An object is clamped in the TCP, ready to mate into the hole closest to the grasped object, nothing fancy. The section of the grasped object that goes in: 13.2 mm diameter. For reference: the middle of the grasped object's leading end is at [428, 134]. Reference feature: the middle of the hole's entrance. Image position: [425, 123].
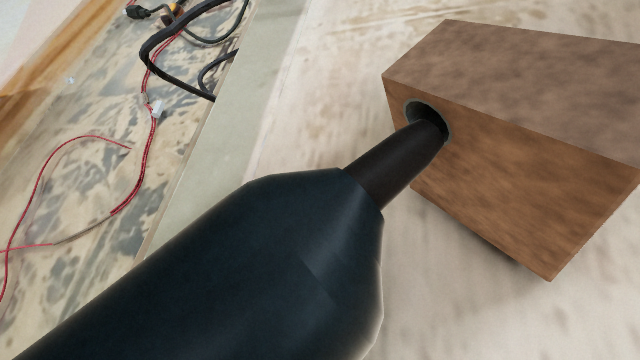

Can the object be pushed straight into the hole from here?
No. Tilt the object's tail end 3° down in the image and 4° away from the camera, pivoting on its leading end. Shift the object 2.8 mm up in the image. Then slide it straight in.

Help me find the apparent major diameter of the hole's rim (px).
54

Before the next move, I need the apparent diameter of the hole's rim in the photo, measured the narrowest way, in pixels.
28

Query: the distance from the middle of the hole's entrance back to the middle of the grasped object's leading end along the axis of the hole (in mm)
2.1

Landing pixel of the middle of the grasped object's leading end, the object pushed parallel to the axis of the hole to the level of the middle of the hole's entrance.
[434, 129]
